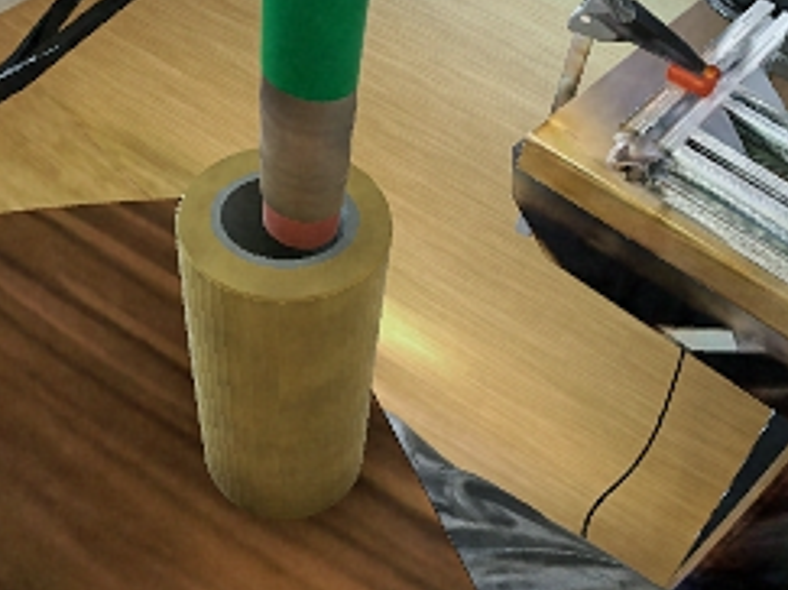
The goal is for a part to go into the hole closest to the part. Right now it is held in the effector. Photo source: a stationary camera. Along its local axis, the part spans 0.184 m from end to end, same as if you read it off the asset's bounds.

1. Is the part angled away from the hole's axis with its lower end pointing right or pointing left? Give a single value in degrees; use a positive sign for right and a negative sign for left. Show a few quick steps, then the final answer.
Lower end at (300, 225)
30 mm back along its center line: (316, 33)
If it were straight, that would be at (311, 5)
The difference has a component of 6.4 px right
At about 10.61 px/mm, that's 6.4 / 10.61 = 0.6 mm
Its top leans asin(0.6 / 30) = 1° that way, so its lower end points left
Answer: -1

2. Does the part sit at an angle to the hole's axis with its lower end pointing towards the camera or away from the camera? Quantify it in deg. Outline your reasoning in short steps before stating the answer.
If it were straight, the part would be seen about 45° from end-on
It's seen about 36° from end-on
Its top leans 45 - 36 = 9° towards the camera, so its lower end points away from the camera
Answer: 9 degrees away

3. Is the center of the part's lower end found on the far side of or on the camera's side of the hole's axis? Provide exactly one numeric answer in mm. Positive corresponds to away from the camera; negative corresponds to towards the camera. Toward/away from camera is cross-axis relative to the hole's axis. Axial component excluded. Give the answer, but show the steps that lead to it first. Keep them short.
Lower end at (300, 225), hole at (284, 215)
Gap along the axis ≈ 1.1 mm
Pushed straight in, it lands at (300, 231)
Its miss has a component of 16.1 px towards the camera
Scale that way ≈ 5.97 px/mm
Offset = 16.1 / 5.97 = 2.7 mm
Answer: -2.7
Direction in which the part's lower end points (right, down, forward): [-0.17, 0.58, 0.79]
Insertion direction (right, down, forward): [-0.14, 0.70, 0.70]
